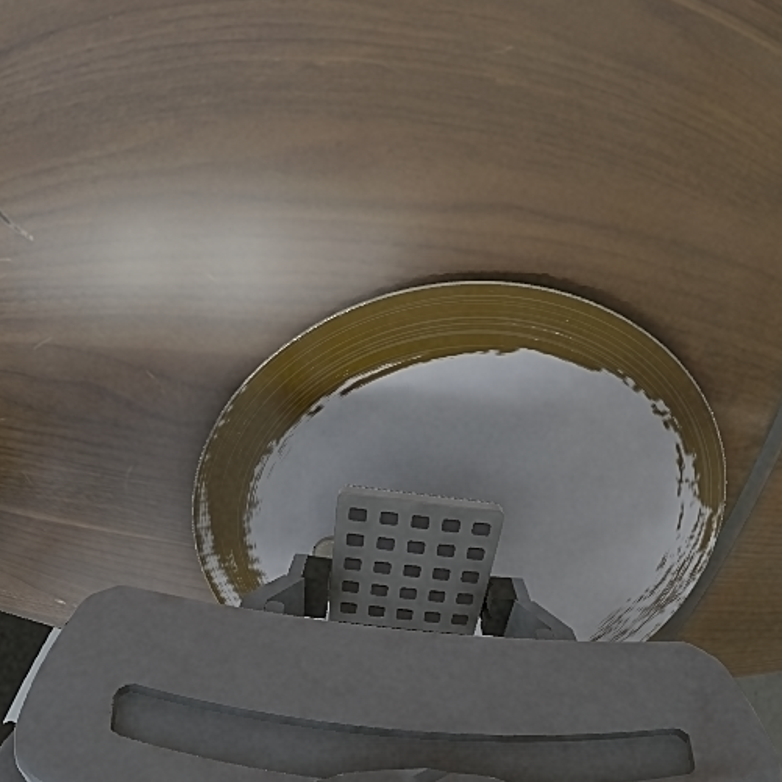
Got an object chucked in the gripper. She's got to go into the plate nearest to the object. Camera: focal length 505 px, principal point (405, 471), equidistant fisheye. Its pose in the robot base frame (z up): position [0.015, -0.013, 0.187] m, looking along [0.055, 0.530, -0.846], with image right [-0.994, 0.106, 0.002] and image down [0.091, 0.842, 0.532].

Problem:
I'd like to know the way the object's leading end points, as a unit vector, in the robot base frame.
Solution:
[0.02, 0.17, -0.99]
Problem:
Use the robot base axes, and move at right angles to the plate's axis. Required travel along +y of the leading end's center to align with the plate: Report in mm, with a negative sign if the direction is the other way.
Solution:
25.5
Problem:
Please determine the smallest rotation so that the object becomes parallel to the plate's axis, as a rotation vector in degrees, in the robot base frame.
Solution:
[-10, 1, 0]
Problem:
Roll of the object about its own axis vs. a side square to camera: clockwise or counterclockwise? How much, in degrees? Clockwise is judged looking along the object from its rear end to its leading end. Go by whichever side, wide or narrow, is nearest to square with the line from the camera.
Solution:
Clockwise, 8 deg
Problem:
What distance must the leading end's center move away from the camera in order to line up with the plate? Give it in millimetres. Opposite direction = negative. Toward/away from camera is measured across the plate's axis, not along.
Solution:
25.4
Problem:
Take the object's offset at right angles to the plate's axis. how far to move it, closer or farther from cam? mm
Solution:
farther, 25.4 mm
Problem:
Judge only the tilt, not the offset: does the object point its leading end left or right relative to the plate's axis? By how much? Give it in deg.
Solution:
Left, 1 deg
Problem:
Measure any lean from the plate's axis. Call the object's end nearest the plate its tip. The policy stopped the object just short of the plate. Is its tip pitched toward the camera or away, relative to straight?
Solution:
Its tip is pitched away from the camera.
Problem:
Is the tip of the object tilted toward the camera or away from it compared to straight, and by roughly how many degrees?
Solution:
Away from the camera, 10°
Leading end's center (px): (407, 585)
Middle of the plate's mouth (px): (470, 570)
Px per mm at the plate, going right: 2.1
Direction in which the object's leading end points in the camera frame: [0.00, -0.38, 0.92]
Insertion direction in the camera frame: [0.00, -0.53, 0.85]
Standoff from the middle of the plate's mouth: 32.2 mm
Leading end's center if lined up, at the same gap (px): (477, 621)
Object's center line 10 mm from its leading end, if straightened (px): (407, 604)
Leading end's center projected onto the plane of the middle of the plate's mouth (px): (406, 533)
